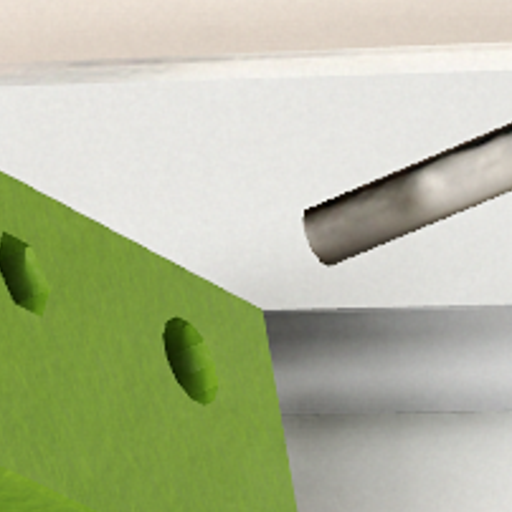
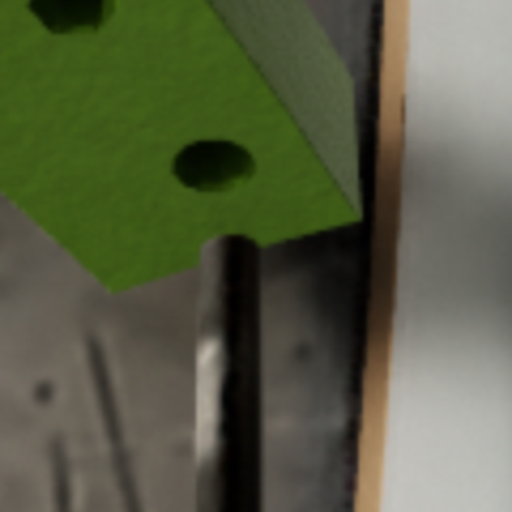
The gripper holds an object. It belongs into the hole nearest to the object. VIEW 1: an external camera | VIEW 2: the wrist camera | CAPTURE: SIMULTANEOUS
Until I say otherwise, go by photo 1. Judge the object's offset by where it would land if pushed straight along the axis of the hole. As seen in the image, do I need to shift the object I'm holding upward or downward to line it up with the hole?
downward
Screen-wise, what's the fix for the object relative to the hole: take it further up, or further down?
Take it further down on the screen.
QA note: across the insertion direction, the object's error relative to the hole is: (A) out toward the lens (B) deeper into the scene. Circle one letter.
A
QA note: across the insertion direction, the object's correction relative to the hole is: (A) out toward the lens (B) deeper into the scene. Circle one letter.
B
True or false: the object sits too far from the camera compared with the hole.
False
